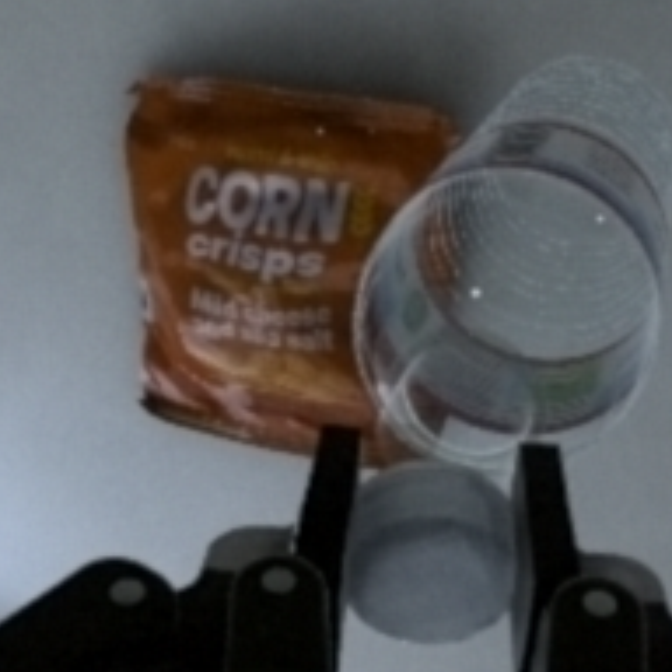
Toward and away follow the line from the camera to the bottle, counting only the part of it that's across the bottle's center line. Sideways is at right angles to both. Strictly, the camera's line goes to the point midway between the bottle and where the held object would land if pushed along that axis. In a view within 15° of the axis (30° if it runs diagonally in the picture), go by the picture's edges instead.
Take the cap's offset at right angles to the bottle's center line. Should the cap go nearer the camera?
Yes
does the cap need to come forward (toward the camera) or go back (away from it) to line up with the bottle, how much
forward, 10.2 mm
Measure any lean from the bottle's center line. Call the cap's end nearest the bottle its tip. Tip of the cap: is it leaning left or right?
Left.
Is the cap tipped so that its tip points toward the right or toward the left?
Its tip points toward the left.
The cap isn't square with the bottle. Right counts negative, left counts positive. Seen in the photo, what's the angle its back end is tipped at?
-15°
